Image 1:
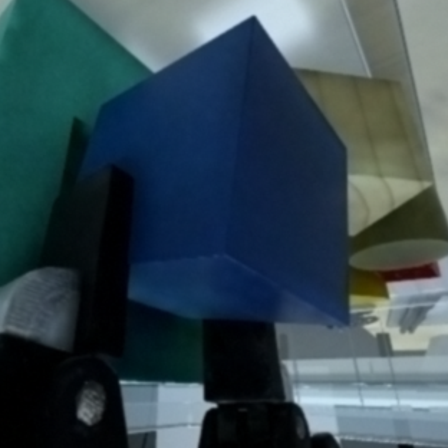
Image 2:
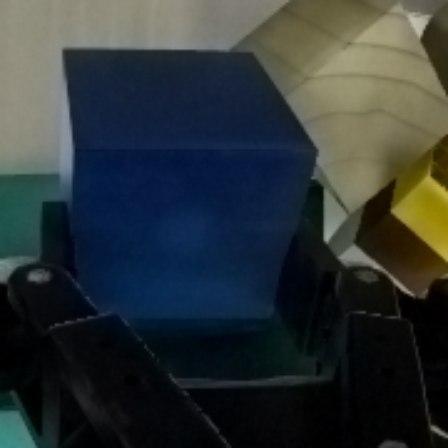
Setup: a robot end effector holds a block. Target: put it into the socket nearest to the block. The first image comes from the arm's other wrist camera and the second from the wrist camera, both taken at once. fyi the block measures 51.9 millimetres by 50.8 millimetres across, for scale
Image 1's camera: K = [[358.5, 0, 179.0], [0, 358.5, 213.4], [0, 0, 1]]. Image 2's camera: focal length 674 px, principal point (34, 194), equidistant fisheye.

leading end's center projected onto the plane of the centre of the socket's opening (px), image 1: (132, 222)
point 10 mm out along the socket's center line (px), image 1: (154, 213)
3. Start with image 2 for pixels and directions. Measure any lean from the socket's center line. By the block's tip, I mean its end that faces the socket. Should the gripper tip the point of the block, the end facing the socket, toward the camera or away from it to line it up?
Toward the camera
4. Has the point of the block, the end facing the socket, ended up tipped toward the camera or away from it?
Away from it
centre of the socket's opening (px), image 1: (132, 221)
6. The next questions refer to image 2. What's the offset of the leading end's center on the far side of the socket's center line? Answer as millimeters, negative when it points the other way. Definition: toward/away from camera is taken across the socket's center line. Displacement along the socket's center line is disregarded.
0
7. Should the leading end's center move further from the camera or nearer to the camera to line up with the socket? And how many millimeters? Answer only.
0 mm
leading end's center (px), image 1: (145, 217)
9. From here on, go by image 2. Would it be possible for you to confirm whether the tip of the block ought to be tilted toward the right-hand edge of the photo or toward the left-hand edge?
It ought to be tilted toward the right-hand edge.
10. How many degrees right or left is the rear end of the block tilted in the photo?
2° right.
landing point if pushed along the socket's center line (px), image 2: (154, 280)
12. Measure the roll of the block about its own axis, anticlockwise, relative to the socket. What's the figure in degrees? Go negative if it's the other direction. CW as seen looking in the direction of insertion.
-4
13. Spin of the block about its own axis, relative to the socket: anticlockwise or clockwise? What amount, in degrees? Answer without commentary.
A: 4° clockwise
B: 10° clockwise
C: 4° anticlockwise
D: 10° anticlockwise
A
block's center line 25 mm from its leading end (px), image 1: (208, 204)
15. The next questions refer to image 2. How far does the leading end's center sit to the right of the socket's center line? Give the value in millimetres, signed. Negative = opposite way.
0
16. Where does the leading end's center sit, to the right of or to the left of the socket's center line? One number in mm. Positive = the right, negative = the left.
0
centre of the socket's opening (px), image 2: (154, 279)
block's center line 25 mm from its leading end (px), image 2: (167, 187)
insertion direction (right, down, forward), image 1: [-0.75, 0.28, 0.59]
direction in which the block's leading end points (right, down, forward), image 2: [0.01, 0.81, 0.58]
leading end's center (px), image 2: (156, 261)
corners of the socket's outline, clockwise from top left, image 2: (51, 236), (216, 228), (274, 329), (71, 345)
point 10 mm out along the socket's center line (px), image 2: (157, 249)
